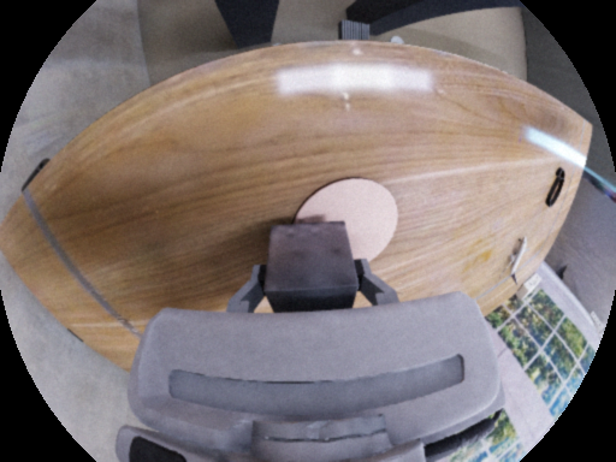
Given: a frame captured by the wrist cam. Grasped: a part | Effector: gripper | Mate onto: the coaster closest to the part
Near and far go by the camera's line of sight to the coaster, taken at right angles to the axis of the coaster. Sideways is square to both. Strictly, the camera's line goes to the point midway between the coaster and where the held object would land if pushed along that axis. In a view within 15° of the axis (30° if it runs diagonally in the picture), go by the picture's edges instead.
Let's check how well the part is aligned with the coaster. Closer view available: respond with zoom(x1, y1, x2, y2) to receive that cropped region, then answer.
zoom(150, 90, 520, 460)
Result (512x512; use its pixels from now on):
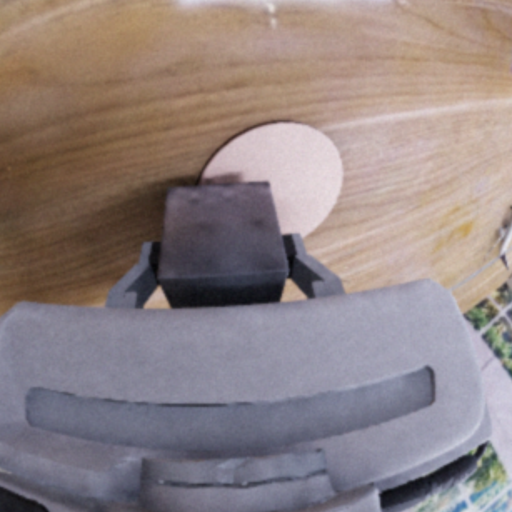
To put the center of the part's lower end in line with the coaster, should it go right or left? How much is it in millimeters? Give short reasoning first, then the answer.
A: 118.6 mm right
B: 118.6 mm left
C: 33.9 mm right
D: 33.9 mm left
Leading end at (220, 218), coaster at (274, 198)
Gap along the axis ≈ 8.4 mm
Pushed straight on, it lands at (217, 209)
Its miss has a component of 56.3 px left
Scale that way ≈ 1.66 px/mm
Offset = 56.3 / 1.66 = 33.9 mm
Answer: C
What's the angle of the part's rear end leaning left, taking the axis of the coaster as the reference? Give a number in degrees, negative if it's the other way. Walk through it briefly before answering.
Leading end at (220, 218)
50 mm back along its center line: (225, 298)
If it were straight, that would be at (243, 287)
The difference has a component of 22.3 px left
At about 2.14 px/mm, that's 22.3 / 2.14 = 10.4 mm
Its rear end leans asin(10.4 / 50) = 12° that way, so its leading end points right
Answer: 12
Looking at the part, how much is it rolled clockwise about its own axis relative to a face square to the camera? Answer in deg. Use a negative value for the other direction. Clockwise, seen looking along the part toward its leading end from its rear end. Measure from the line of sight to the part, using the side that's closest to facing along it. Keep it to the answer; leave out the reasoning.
-1
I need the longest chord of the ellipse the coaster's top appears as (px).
158 px
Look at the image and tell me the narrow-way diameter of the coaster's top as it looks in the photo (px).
120 px
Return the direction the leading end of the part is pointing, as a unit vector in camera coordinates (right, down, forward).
[-0.04, -0.70, 0.71]
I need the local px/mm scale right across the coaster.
1.6
